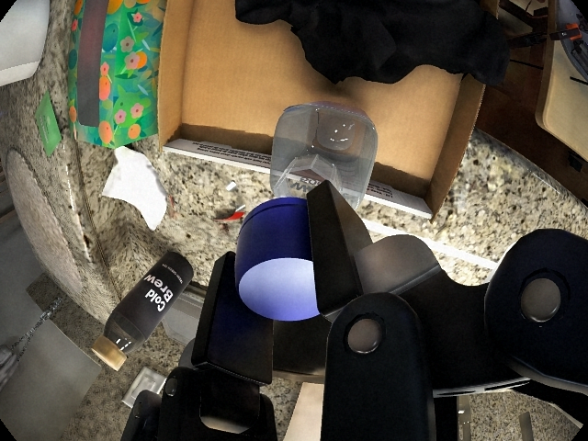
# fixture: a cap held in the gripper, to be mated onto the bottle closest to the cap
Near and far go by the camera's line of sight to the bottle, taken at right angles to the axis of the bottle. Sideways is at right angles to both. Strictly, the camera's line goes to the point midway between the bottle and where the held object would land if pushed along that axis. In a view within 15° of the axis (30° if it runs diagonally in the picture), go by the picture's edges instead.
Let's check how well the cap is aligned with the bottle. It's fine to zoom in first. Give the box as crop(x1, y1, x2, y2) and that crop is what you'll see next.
crop(170, 140, 390, 360)
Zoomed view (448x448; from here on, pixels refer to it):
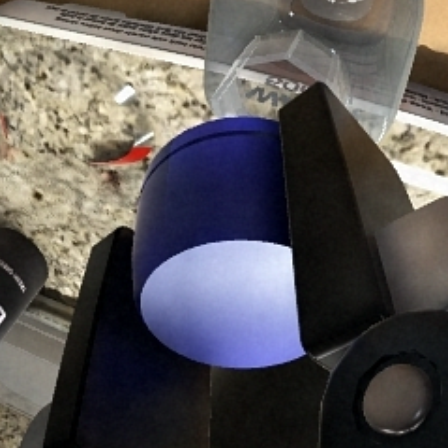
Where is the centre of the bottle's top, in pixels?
(275, 115)
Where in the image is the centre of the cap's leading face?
(243, 203)
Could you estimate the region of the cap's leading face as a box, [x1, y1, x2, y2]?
[142, 112, 344, 273]
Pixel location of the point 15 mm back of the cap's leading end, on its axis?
(242, 275)
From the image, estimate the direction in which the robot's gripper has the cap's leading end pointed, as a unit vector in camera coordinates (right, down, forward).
[-0.01, -0.57, 0.82]
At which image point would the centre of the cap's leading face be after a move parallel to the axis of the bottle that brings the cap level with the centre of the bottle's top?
(274, 132)
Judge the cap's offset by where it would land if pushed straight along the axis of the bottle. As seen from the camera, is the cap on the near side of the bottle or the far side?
far
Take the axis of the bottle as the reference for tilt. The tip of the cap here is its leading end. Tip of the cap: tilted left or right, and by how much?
Left by 14°
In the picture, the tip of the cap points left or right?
left
